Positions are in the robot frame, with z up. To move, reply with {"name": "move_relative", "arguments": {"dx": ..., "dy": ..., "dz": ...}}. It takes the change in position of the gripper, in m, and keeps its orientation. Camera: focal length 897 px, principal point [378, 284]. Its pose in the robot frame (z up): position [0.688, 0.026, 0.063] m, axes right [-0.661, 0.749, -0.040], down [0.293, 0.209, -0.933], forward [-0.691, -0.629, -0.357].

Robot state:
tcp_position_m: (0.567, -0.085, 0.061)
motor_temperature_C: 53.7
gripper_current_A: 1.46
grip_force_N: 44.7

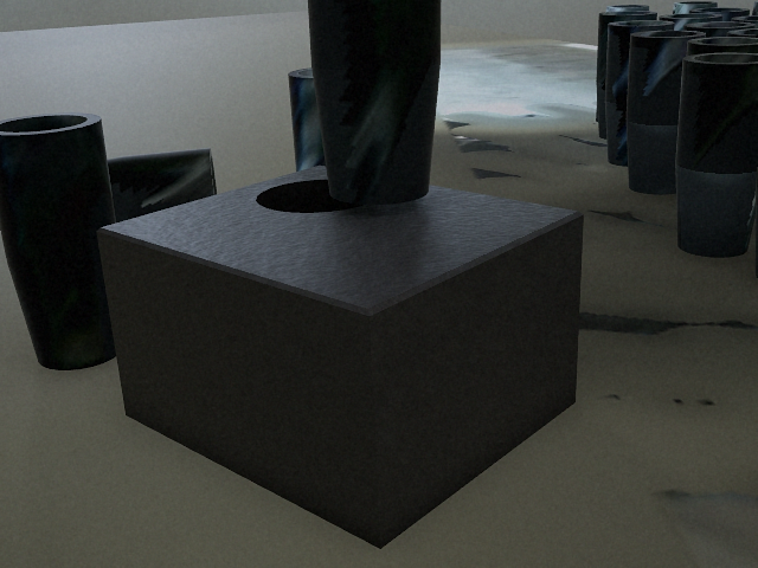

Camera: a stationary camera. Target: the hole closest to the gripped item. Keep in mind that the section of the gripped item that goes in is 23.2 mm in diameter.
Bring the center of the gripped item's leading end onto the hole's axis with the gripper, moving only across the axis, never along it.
{"name": "move_relative", "arguments": {"dx": 0.003, "dy": -0.013, "dz": 0.000}}
